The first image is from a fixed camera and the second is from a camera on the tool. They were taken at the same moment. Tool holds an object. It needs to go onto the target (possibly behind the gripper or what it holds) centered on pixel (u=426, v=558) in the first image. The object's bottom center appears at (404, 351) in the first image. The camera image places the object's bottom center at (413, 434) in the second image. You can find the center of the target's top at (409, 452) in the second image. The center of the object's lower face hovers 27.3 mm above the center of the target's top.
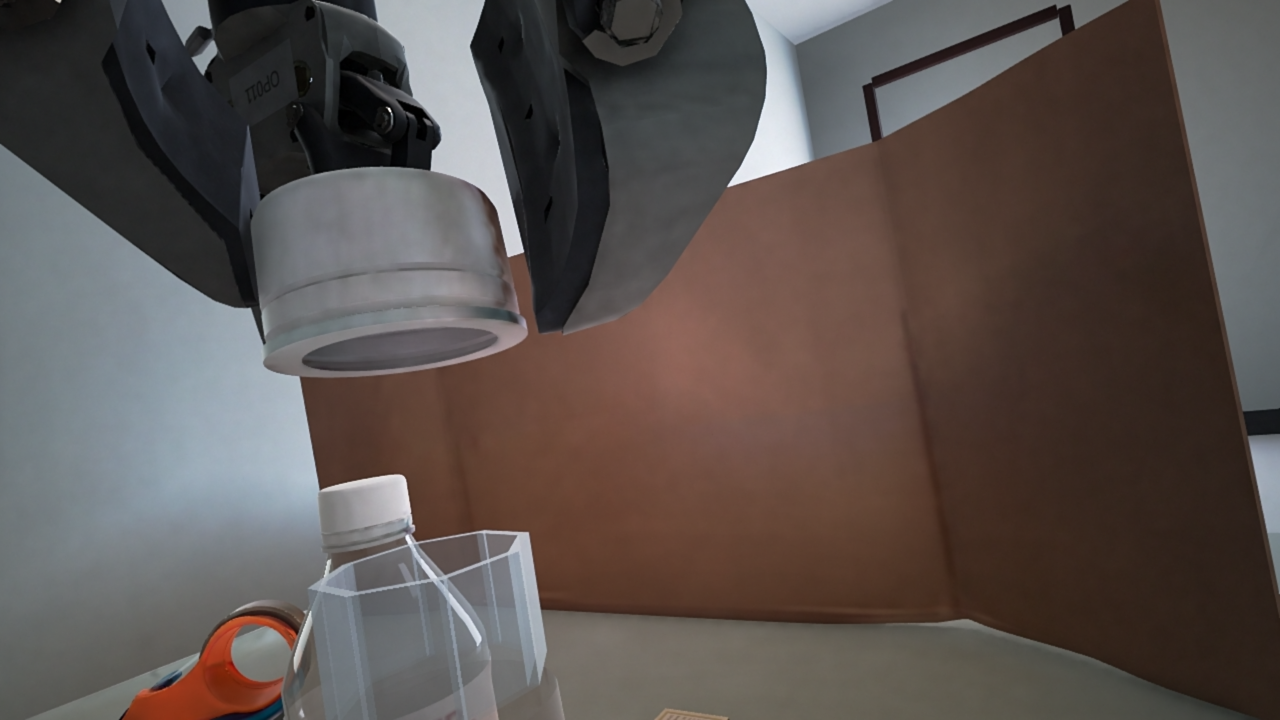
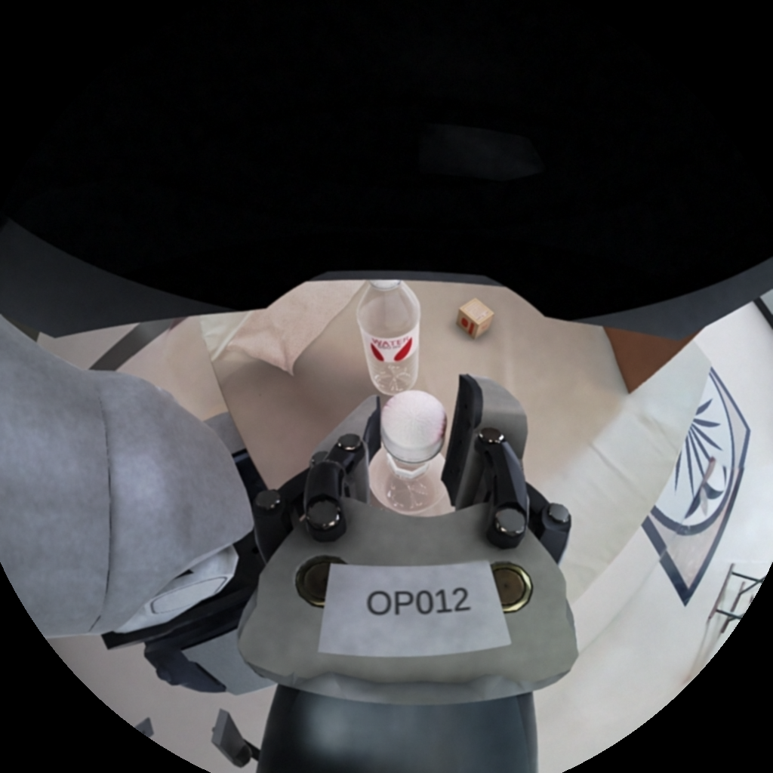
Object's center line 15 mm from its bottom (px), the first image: (389, 246)
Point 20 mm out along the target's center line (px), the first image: (403, 405)
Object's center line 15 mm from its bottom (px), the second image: (414, 421)
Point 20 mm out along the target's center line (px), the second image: (410, 443)
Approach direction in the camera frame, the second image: [0.05, 0.45, 0.89]
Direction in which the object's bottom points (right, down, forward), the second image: [0.04, 0.54, 0.84]
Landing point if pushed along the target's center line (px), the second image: (411, 447)
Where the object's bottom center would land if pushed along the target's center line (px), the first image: (434, 551)
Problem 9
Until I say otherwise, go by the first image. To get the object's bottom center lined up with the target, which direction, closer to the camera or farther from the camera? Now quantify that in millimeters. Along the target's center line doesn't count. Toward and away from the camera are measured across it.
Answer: Closer, 2.8 mm
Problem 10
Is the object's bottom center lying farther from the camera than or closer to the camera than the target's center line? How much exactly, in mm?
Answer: Farther, 2.8 mm
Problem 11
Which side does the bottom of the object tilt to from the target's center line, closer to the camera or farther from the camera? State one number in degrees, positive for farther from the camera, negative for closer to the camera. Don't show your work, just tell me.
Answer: -6
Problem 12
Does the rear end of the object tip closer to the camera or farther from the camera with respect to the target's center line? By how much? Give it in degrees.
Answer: Farther, 6°
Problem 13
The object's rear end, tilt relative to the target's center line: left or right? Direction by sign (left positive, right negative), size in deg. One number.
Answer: 0
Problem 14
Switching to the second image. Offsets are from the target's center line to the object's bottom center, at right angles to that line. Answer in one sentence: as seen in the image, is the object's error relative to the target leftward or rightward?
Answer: Its error is rightward.
